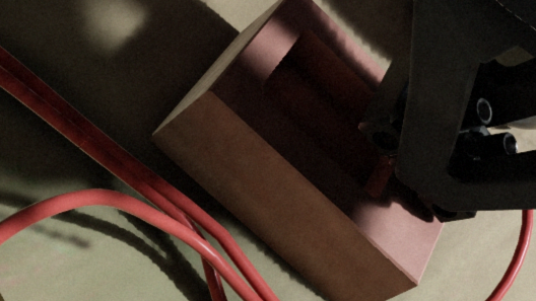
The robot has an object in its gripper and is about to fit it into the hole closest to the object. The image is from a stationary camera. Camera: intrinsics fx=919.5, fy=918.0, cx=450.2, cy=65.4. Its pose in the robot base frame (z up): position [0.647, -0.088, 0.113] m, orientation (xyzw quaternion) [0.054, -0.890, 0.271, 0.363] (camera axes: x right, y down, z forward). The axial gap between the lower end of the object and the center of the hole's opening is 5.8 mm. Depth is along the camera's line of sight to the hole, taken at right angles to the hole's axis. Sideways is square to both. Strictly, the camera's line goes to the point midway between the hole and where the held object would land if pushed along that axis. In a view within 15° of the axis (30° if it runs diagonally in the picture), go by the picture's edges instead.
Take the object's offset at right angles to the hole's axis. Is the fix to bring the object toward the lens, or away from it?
Toward the lens, 7.9 mm.
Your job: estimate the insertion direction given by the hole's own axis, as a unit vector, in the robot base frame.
[0.00, 0.00, -1.00]
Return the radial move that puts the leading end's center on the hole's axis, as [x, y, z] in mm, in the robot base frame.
[14.9, -5.6, 0.0]
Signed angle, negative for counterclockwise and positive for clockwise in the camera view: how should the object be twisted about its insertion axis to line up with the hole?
5.9°
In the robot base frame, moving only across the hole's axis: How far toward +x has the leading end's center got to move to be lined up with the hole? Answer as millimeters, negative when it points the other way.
+14.9
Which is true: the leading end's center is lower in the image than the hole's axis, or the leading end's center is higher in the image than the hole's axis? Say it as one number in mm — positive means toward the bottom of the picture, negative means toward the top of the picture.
+13.8
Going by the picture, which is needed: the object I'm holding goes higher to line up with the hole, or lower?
higher
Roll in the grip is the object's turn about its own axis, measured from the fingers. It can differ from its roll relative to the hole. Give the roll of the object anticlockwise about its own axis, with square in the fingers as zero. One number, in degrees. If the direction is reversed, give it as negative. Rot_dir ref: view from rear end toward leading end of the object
-0.1
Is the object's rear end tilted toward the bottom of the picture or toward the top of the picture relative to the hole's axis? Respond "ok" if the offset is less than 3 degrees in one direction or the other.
down
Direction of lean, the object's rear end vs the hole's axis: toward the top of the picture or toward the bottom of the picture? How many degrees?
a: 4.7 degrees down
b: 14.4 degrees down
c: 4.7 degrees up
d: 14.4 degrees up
b
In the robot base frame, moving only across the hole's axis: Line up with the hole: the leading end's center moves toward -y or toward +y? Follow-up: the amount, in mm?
-y, 5.6 mm
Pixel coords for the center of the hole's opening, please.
(341, 111)
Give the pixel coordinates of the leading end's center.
(415, 142)
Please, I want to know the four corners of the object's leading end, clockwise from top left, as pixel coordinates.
(390, 56), (468, 153), (439, 226), (353, 128)
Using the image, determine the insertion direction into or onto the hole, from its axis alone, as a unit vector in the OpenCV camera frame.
[-0.68, 0.44, 0.59]
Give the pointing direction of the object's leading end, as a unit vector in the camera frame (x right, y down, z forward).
[-0.79, 0.22, 0.58]
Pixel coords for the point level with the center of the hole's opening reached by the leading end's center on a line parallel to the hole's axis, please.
(397, 152)
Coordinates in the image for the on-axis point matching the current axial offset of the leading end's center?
(358, 100)
